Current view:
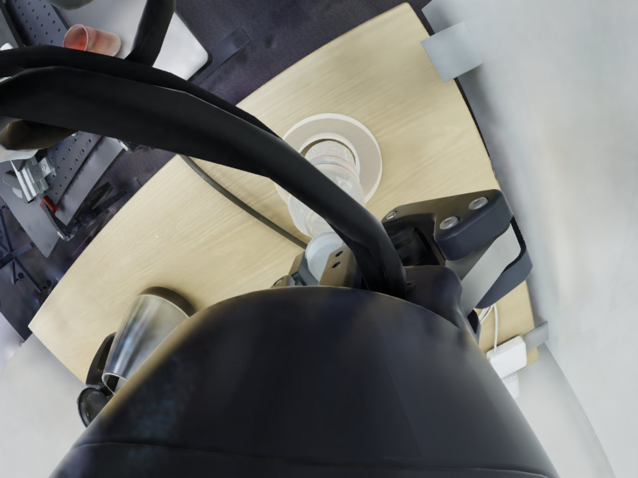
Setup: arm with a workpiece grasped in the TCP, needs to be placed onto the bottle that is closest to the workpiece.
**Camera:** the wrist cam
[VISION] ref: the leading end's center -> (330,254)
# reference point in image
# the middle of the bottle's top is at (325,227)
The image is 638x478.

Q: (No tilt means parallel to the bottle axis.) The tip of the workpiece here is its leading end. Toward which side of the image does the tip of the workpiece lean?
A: Left
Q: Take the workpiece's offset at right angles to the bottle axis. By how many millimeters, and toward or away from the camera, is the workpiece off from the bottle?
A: 4 mm toward the camera.
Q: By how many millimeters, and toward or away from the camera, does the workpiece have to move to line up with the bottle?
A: 4 mm away from the camera.
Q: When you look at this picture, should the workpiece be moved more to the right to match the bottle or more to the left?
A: left
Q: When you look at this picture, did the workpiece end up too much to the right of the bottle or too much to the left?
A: right
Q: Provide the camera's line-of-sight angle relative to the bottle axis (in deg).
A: 25°
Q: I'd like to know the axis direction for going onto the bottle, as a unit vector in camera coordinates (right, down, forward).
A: [0.04, -0.45, 0.89]
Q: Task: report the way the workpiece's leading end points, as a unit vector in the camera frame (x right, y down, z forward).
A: [-0.08, -0.43, 0.90]
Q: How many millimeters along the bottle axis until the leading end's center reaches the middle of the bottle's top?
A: 43 mm
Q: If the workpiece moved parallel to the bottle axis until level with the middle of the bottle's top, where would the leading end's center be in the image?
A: (331,223)
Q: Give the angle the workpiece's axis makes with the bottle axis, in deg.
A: 7°
